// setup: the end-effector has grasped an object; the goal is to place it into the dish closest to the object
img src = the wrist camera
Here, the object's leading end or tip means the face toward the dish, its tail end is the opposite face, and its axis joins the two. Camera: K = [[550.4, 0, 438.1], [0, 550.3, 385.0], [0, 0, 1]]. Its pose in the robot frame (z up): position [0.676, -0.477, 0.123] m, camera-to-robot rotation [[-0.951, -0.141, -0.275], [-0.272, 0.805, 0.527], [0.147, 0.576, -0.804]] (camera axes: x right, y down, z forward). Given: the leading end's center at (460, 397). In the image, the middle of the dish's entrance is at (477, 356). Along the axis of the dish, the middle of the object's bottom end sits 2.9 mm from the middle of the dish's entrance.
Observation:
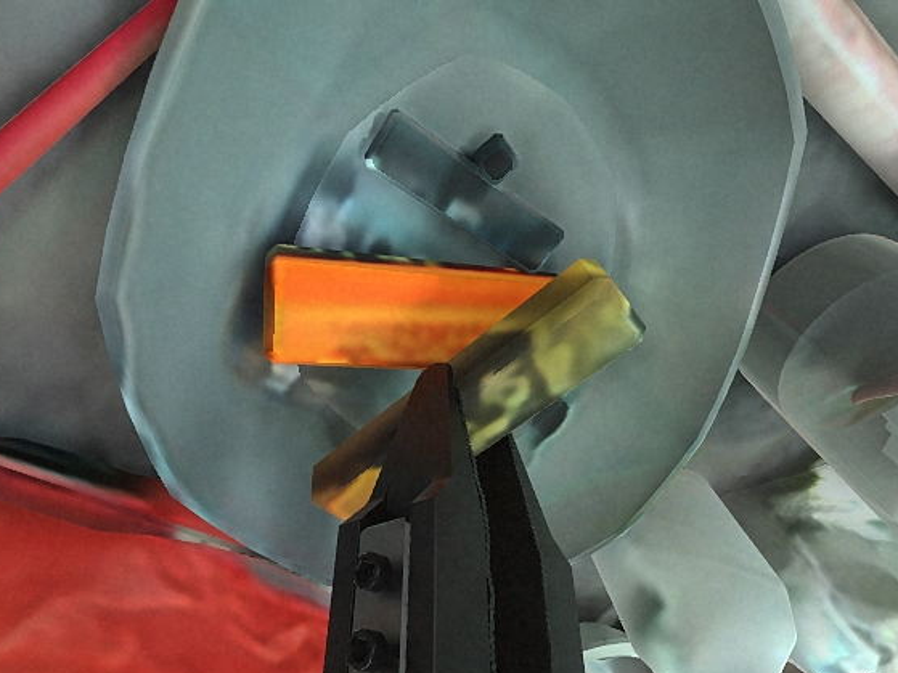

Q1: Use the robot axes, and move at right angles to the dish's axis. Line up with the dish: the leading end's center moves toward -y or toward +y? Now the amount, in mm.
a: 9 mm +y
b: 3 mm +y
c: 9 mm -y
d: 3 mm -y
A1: c
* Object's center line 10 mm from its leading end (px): (468, 428)
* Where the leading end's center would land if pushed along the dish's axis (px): (457, 389)

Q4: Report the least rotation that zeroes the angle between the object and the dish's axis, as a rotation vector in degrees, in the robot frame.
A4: [2, -1, 0]

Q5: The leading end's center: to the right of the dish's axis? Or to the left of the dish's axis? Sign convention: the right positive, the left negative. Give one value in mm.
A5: -6

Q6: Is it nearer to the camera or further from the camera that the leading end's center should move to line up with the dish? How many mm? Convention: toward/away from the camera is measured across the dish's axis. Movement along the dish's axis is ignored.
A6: 7 mm nearer

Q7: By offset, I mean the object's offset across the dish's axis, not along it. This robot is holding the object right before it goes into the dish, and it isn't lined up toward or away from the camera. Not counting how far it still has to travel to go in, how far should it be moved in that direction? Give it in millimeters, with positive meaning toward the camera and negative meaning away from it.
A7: +7 mm
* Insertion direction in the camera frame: [-0.15, -0.58, 0.80]

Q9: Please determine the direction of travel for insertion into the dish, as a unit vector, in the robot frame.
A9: [0.00, 0.00, -1.00]

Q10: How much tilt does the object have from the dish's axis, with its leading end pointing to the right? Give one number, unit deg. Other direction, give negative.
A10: 1

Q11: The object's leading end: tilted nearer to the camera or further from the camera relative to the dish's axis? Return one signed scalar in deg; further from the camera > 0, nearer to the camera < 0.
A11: -1
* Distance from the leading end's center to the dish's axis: 9 mm
